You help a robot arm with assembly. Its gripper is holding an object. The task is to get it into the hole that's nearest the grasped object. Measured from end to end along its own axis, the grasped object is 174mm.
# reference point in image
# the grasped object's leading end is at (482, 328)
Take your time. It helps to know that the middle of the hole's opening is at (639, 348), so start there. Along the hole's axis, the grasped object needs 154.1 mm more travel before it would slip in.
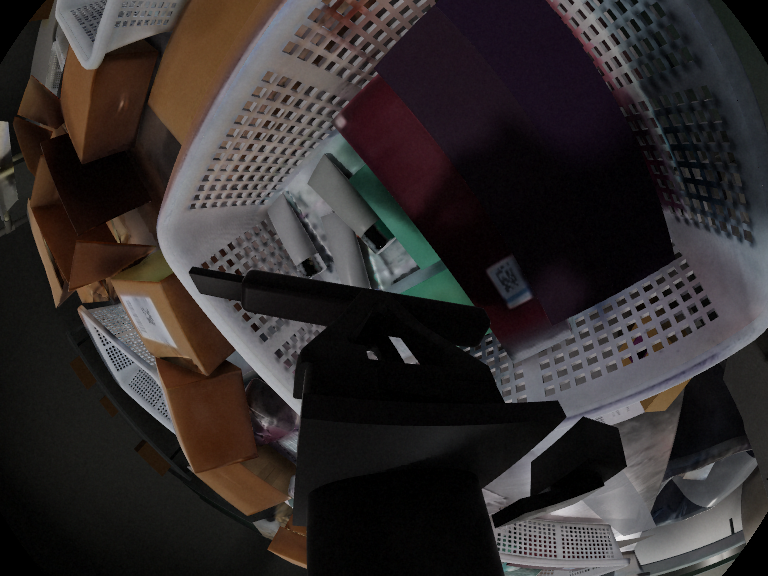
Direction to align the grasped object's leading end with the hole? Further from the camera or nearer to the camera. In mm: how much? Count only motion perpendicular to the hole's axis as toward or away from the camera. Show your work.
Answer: Leading end at (482, 328), hole at (639, 348)
Gap along the axis ≈ 154.1 mm
Pushed straight in, it lands at (648, 349)
Its miss has a component of 9.5 px nearer to the camera
Scale that way ≈ 0.8 px/mm
Offset = 9.5 / 0.8 = 11.9 mm
Answer: 11.9 mm further
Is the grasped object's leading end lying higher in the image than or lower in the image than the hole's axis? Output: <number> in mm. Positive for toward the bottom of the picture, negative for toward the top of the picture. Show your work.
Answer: Leading end at (482, 328), hole at (639, 348)
Gap along the axis ≈ 154.1 mm
Pushed straight in, it lands at (648, 349)
Its miss has a component of 0.1 px toward the bottom of the picture
Scale that way ≈ 1.22 px/mm
Offset = 0.1 / 1.22 = 0.1 mm
Answer: 0.1
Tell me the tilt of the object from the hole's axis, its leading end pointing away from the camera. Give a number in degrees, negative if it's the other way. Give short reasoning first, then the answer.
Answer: If it were straight, the object would be seen about 72° from end-on
It's seen about 57° from end-on
Its back end leans 72 - 57 = 15° nearer to the camera, so its leading end points further from the camera
Answer: 15
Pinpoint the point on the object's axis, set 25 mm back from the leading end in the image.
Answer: (447, 323)
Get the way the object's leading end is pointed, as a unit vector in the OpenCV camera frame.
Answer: [0.96, 0.17, 0.23]
